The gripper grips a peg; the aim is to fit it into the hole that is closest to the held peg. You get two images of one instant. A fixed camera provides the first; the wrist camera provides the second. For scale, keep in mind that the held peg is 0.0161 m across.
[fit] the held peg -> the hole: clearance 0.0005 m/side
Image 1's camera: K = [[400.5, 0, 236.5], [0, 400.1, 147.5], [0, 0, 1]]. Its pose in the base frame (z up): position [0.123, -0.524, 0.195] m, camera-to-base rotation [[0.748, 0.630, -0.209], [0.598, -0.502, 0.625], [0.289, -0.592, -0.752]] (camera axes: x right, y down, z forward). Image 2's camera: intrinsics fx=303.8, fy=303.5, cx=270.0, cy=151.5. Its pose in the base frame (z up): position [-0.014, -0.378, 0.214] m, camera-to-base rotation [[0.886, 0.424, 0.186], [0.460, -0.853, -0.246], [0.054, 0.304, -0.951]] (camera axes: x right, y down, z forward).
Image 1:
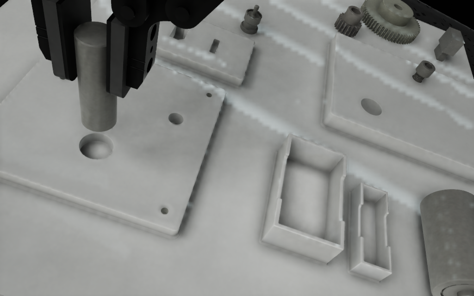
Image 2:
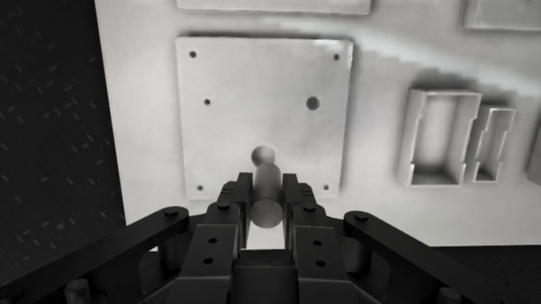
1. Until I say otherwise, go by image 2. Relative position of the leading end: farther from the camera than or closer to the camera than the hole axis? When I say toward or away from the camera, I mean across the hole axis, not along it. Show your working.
Image 2: leading end at (268, 174), hole at (263, 157)
Image 1: leading end at (99, 119), hole at (96, 145)
Let g be the gap along the axis, d the offset away from image 2's camera, and s the offset to the right in image 2
s ≈ 1.5 mm
In image 2 it looks 11.1 mm out along the axis: 0.32 g + 0.95 d - 0.01 s = 11.1
In image 1 it looks 12.5 mm out along the axis: 0.6 g - 0.77 d - 0.21 s = 12.5
Solving: g = 25.4 mm, d = 3.1 mm
Answer: Farther
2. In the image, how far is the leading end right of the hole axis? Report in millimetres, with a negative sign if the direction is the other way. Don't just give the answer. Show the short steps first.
Leading end at (268, 174), hole at (263, 157)
Gap along the axis ≈ 25.5 mm
Pushed straight in, it lands at (266, 161)
Its miss has a component of 2.2 px right
Scale that way ≈ 1.44 px/mm
Offset = 2.2 / 1.44 = 1.5 mm
Answer: 1.5
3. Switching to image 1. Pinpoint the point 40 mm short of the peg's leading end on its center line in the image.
(96, 53)
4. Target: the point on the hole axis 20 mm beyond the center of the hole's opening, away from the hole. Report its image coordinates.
(97, 121)
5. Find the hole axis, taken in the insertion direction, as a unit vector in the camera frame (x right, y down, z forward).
[-0.29, 0.59, 0.75]
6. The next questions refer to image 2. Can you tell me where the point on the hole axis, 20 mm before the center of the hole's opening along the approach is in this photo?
(264, 167)
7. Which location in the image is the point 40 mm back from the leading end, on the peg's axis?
(266, 204)
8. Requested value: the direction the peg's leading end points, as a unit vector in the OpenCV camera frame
[0.01, -0.29, 0.96]
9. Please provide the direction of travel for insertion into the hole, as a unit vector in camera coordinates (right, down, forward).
[-0.05, -0.30, 0.95]
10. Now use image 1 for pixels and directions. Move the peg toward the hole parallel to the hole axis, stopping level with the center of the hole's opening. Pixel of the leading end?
(97, 151)
